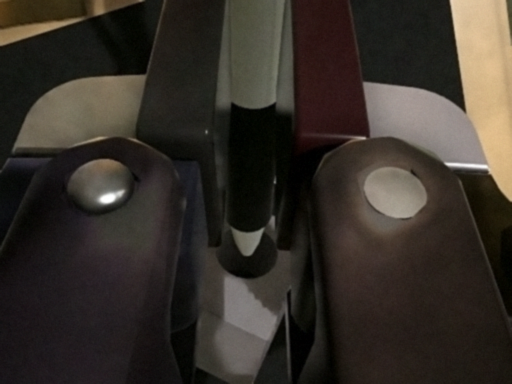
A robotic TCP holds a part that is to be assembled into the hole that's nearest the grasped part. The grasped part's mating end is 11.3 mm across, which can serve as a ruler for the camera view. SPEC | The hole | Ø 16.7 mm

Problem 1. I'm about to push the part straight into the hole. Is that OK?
Not yet. Tilt the part's rear end 5° to the right and 5° further from the camera, pivoting on its leading end. Then push it straight in.
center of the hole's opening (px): (246, 251)
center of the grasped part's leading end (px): (246, 250)
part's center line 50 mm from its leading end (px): (251, 111)
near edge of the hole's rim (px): (241, 278)
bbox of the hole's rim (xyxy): [215, 226, 277, 278]
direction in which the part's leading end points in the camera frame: [-0.03, 0.60, 0.80]
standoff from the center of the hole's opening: 1.0 mm
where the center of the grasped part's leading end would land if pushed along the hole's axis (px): (246, 252)
